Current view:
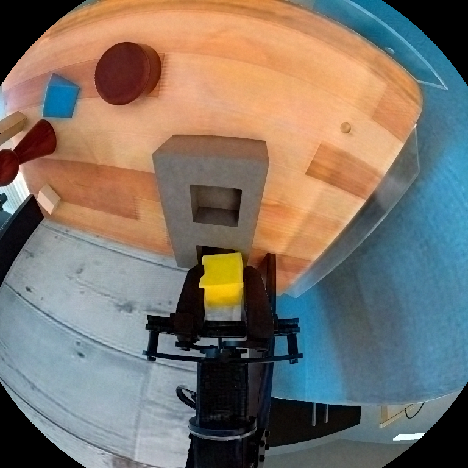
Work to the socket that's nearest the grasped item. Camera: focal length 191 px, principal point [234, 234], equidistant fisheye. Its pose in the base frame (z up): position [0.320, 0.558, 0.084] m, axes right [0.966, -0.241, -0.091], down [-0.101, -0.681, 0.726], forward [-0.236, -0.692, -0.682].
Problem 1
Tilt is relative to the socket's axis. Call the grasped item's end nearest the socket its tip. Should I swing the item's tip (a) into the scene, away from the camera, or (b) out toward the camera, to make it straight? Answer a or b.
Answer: b
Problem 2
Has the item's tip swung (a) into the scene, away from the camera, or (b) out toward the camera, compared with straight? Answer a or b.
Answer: a
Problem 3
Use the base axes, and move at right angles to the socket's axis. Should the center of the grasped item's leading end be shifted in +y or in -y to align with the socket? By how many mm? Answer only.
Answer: 3 mm +y
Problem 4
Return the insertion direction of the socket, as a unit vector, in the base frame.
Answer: [0.00, 0.00, -1.00]
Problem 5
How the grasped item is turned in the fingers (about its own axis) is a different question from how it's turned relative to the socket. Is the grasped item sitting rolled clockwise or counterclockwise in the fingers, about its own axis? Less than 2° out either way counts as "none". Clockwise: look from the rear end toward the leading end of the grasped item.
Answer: counterclockwise
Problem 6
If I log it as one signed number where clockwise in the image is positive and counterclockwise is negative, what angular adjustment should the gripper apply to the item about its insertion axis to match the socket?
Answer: 11°
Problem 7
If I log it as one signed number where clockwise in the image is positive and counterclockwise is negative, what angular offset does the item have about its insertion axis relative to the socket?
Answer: -11°
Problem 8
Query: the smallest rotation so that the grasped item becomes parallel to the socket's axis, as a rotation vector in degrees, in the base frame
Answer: [5, -8, 0]
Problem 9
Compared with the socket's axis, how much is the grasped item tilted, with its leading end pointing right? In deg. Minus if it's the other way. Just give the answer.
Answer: -5
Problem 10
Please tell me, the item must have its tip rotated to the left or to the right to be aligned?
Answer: To the right.
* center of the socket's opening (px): [215, 258]
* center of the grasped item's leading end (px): [224, 265]
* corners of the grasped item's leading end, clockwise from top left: [202, 254], [241, 251], [243, 275], [210, 278]
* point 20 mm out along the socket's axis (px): [211, 280]
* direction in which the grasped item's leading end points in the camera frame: [-0.02, -0.64, 0.77]
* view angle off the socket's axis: 55°
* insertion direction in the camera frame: [0.09, -0.73, 0.68]
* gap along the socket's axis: 5 mm
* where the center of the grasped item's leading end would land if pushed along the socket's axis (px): [225, 260]
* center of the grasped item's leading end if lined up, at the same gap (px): [214, 264]
